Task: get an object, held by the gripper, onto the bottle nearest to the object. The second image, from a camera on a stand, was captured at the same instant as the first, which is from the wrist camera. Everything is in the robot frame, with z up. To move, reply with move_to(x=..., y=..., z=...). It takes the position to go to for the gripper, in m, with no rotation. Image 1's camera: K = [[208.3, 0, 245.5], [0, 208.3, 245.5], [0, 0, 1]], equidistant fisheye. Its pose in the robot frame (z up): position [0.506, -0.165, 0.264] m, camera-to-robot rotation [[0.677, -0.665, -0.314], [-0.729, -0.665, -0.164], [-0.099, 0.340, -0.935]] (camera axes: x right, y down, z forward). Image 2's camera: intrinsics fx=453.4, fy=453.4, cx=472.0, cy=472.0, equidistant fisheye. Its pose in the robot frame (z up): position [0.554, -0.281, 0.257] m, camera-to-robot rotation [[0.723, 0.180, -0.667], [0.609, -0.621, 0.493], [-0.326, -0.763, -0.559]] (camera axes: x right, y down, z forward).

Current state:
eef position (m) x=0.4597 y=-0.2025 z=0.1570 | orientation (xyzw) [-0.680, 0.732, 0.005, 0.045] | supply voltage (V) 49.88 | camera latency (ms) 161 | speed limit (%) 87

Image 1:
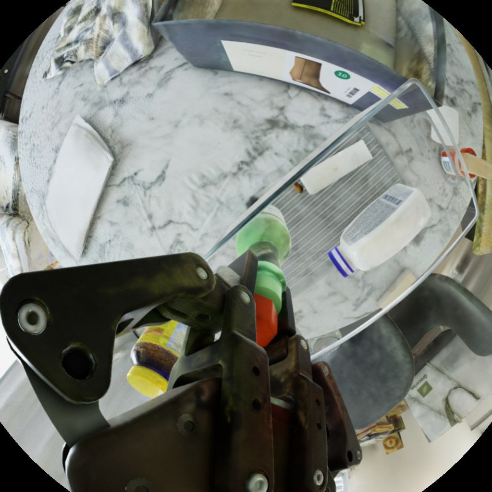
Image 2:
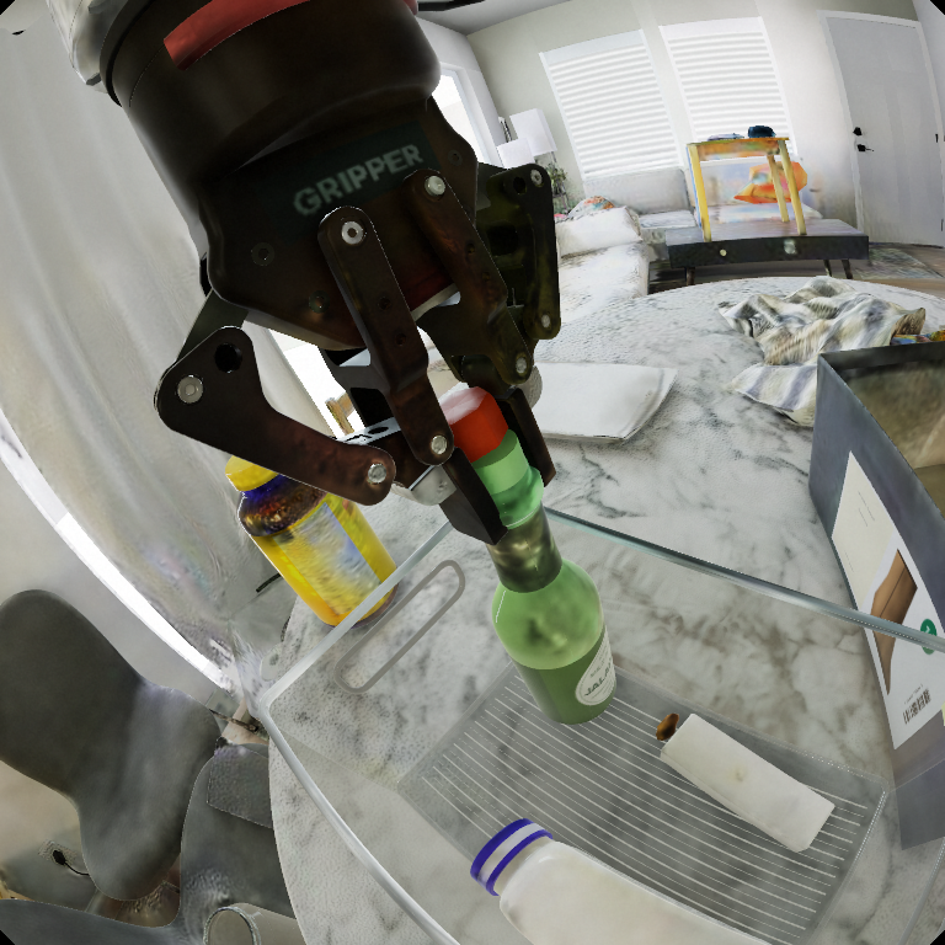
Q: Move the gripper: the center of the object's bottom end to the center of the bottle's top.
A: move_to(x=0.4641, y=-0.2025, z=0.1555)

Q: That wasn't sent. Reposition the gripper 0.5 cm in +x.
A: move_to(x=0.4647, y=-0.2025, z=0.1570)
